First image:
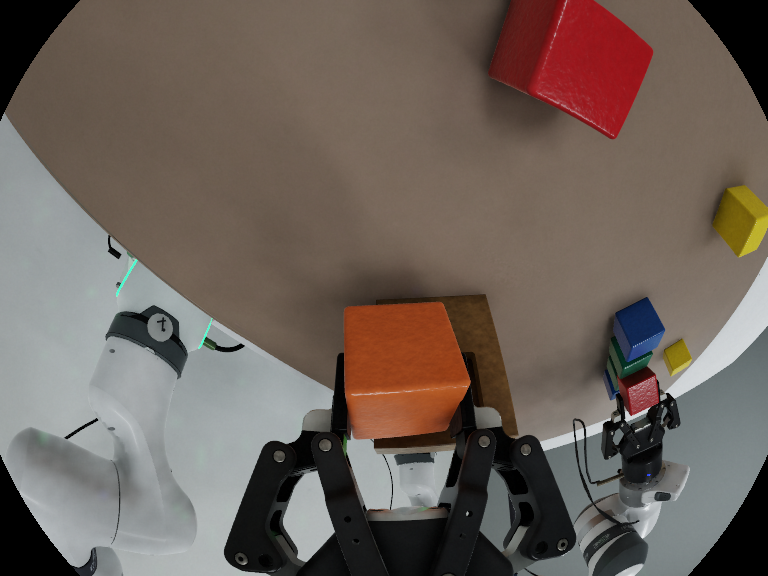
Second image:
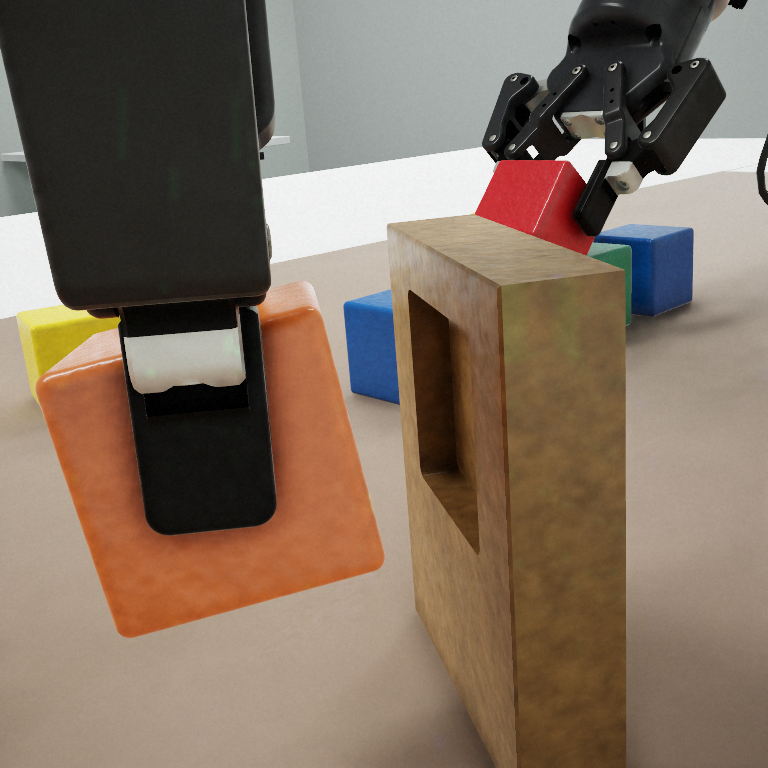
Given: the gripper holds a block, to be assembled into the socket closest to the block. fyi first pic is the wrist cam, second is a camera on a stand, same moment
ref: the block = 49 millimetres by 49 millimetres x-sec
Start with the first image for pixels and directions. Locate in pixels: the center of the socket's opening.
(443, 387)
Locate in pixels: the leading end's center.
(395, 397)
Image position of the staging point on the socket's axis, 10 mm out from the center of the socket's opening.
(444, 381)
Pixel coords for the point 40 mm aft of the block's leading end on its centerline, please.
(400, 353)
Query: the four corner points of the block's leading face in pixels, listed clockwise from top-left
(349, 364), (429, 359), (447, 431), (353, 440)
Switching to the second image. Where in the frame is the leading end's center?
(346, 409)
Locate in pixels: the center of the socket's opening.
(441, 413)
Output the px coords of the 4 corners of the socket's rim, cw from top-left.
(407, 287), (468, 333), (480, 559), (420, 474)
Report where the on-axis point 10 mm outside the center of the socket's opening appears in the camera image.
(399, 420)
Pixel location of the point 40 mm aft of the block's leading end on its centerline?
(146, 463)
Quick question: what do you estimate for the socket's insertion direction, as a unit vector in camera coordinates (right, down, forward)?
[0.97, -0.14, 0.19]
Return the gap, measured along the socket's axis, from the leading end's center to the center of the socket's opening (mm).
27.1 mm
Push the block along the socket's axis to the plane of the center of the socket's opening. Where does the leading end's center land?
(479, 390)
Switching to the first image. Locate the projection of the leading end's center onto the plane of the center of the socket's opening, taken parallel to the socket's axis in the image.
(396, 411)
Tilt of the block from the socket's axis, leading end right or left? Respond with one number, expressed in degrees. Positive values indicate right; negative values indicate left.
-4
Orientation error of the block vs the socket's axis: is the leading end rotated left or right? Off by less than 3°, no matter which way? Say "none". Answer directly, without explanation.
Left
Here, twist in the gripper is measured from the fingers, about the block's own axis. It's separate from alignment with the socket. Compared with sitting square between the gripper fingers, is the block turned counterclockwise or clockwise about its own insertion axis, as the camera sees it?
Counterclockwise
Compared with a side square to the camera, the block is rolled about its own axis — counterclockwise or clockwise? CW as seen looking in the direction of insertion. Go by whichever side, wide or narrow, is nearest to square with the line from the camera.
Counterclockwise
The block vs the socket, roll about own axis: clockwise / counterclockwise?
Counterclockwise
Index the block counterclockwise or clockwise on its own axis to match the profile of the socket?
Clockwise
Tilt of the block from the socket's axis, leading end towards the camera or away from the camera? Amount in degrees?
Towards, 10°
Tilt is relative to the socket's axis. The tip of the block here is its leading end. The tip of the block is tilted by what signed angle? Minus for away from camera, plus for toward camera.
+10°
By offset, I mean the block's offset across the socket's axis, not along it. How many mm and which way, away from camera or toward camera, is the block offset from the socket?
20.2 mm toward the camera.
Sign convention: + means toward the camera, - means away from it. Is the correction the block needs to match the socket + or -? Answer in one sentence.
The correction is -.
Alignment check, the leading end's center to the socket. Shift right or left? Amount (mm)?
Right, 27.7 mm
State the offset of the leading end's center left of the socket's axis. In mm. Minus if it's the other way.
+27.7
